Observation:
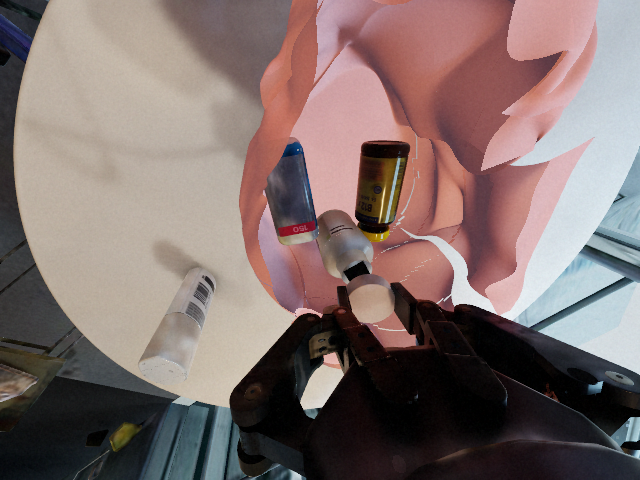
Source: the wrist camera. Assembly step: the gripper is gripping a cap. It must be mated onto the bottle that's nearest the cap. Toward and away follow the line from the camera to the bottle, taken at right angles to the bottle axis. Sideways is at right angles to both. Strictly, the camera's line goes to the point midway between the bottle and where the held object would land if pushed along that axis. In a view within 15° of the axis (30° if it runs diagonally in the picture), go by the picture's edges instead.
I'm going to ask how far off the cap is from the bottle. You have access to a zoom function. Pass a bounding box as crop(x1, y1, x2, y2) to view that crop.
crop(300, 230, 400, 330)
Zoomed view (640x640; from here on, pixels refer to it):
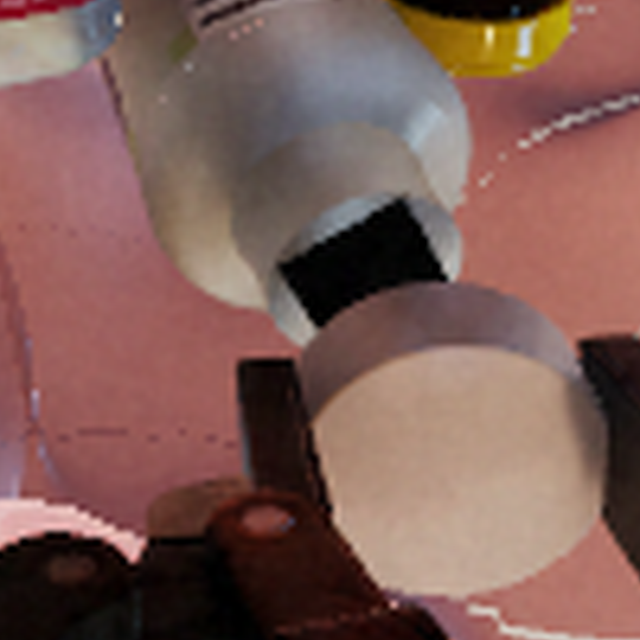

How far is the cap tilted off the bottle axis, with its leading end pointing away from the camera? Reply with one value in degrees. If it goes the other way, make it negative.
13

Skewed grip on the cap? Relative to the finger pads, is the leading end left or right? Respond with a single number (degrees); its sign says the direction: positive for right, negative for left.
2

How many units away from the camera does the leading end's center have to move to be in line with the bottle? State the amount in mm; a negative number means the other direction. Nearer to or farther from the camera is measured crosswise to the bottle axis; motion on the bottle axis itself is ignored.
0.6

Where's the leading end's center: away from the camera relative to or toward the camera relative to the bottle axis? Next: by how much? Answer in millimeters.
0.6 mm toward

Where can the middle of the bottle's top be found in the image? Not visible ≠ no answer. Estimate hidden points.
(366, 276)

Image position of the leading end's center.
(431, 408)

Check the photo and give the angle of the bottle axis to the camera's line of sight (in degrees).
46

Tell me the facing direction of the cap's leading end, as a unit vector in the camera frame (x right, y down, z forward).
[0.03, -0.39, 0.92]

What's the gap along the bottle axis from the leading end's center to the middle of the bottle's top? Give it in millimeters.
26.4 mm

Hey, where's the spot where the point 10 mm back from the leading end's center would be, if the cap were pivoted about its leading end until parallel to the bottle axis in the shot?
(464, 467)

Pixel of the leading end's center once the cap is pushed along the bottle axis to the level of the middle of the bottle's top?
(360, 275)

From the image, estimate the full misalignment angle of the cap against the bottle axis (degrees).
16
